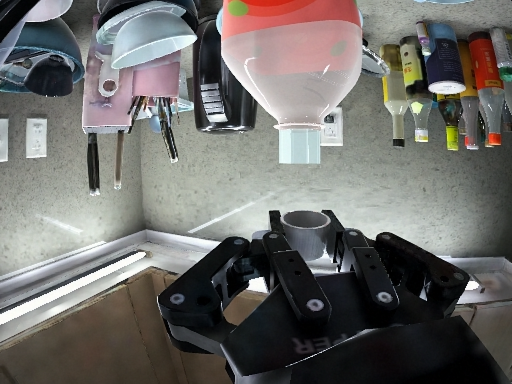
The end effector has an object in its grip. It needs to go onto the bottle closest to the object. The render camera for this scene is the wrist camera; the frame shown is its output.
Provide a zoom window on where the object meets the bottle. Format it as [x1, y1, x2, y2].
[250, 140, 380, 270]
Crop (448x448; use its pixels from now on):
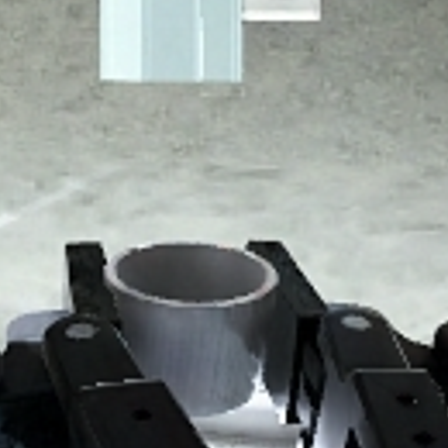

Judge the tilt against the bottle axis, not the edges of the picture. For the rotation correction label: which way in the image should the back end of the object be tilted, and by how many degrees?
Right, 2°

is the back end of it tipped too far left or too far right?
left

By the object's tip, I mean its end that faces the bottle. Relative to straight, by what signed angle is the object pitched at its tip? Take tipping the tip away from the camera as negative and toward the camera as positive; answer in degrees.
+9°

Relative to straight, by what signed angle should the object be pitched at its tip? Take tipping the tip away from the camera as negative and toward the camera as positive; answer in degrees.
-9°
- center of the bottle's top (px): (171, 80)
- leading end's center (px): (191, 269)
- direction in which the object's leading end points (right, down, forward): [-0.01, -0.96, -0.29]
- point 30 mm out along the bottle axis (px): (168, 241)
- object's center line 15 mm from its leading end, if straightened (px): (188, 346)
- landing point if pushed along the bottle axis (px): (195, 80)
